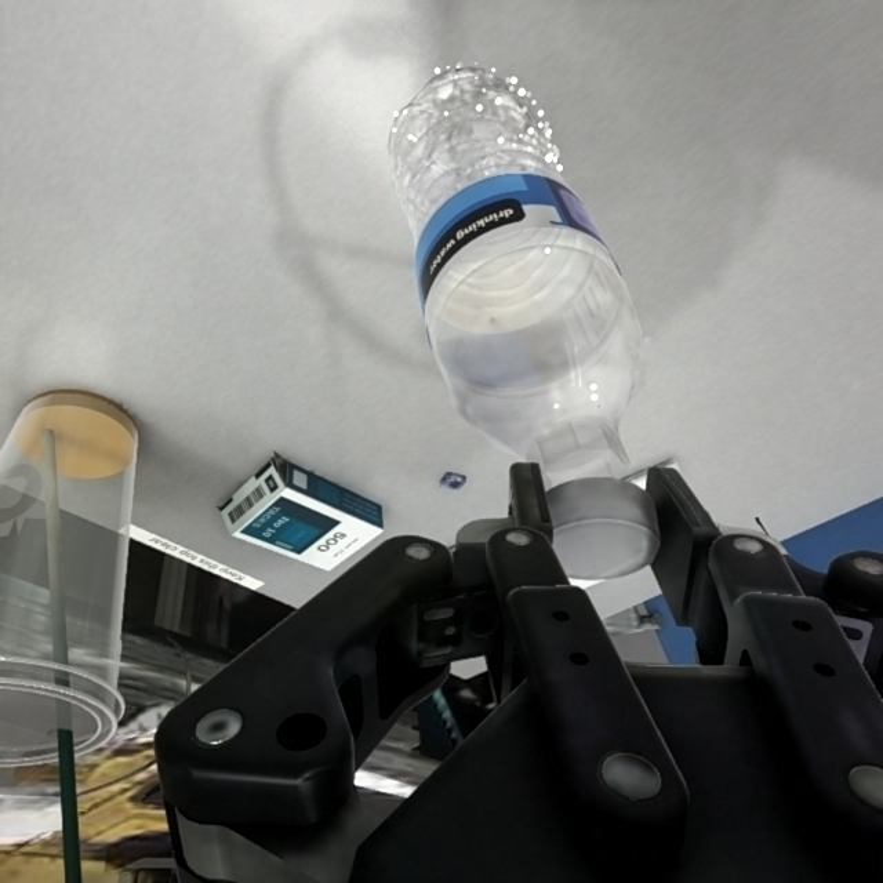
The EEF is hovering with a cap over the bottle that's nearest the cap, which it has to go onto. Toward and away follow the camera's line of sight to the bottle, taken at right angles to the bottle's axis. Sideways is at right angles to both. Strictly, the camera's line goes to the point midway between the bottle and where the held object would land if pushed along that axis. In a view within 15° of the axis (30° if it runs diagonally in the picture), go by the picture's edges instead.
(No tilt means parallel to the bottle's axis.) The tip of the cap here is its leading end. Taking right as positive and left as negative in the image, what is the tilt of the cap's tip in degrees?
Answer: 11°
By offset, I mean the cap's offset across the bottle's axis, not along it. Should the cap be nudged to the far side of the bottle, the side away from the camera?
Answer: No
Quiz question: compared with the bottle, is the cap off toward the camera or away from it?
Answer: Away from it
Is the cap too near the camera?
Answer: No
